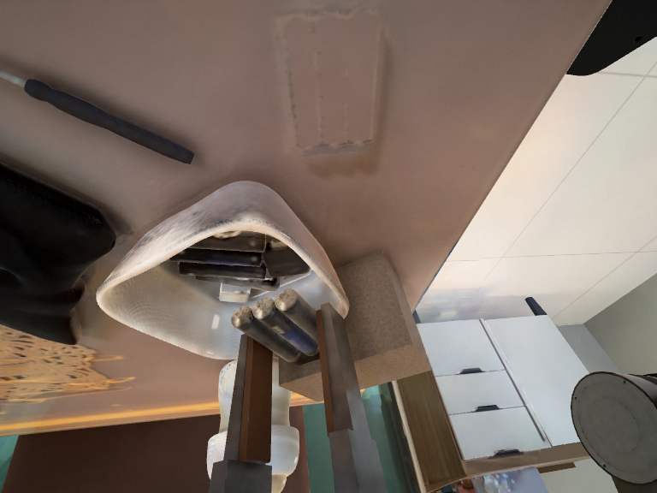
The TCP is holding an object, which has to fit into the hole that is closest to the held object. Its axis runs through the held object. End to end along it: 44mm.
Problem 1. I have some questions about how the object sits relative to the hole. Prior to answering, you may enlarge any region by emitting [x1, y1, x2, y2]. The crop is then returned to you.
[230, 290, 390, 450]
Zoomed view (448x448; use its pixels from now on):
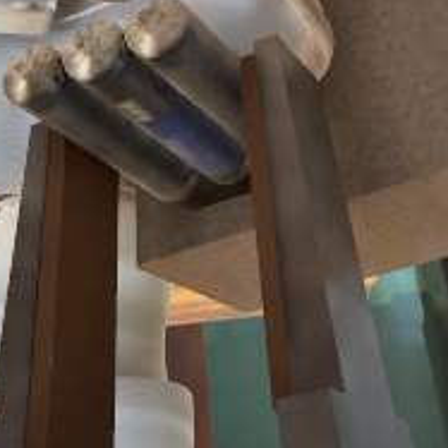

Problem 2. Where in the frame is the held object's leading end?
x=232, y=159

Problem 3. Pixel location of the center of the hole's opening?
x=244, y=165

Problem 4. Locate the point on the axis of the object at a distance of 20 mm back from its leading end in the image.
x=174, y=113

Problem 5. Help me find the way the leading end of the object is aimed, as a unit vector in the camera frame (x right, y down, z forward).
[0.43, 0.60, 0.68]

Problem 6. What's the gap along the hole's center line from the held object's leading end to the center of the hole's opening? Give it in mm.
12.9 mm

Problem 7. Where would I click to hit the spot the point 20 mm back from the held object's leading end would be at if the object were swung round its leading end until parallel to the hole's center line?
x=171, y=118

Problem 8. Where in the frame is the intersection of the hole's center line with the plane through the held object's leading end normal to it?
x=210, y=142

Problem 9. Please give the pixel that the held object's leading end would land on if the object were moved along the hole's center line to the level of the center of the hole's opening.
x=265, y=182

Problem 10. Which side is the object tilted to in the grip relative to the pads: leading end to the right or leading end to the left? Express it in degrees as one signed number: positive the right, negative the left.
0

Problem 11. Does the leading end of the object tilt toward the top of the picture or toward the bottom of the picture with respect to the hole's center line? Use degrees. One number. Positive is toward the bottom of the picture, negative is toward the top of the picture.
2

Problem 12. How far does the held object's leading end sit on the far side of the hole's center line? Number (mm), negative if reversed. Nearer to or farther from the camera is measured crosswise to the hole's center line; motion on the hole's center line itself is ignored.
-6.0

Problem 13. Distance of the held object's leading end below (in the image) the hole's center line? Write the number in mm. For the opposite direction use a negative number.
0.3
